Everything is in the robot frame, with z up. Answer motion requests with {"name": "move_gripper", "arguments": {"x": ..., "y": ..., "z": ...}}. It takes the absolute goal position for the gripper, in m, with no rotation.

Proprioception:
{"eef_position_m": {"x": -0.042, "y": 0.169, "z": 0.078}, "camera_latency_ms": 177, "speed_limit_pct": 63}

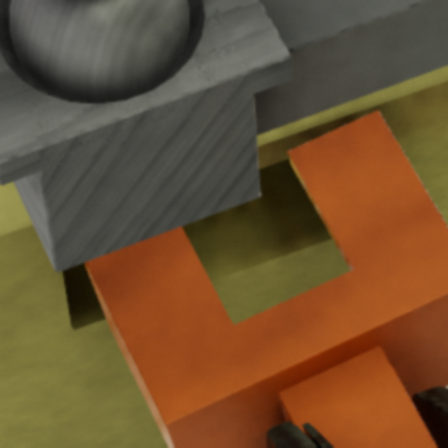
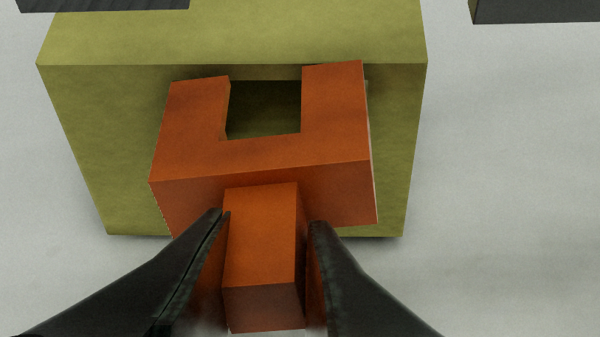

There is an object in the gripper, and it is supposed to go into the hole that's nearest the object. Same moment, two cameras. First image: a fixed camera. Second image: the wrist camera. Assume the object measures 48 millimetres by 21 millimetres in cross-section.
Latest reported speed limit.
63%
